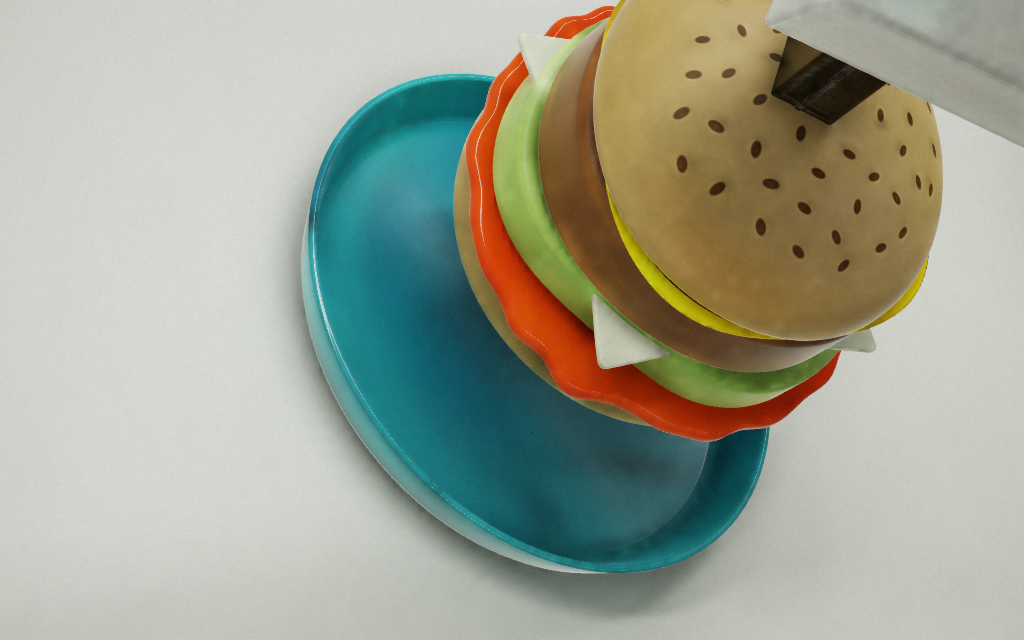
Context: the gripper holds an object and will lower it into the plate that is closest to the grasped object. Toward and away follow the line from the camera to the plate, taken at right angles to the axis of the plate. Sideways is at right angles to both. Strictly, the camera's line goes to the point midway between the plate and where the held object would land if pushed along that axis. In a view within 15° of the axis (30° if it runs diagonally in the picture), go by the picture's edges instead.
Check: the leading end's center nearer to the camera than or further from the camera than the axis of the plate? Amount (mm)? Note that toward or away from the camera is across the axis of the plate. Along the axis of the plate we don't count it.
Further, 10.7 mm

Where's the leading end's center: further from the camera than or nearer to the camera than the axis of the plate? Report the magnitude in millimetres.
Further, 10.7 mm

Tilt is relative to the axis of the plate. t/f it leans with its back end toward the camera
true

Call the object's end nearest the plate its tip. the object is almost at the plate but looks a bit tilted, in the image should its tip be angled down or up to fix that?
its tip should be angled down.

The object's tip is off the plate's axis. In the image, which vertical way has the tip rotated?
Up

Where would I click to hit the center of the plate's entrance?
(550, 315)

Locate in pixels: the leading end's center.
(622, 243)

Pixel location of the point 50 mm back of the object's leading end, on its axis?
(782, 133)

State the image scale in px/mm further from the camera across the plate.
3.9

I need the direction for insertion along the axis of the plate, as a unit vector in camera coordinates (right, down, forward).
[-0.56, 0.45, 0.69]

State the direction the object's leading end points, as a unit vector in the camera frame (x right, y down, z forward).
[-0.50, 0.34, 0.80]

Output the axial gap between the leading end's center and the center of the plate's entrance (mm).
14.5 mm

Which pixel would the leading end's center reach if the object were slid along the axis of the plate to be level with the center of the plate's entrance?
(575, 281)
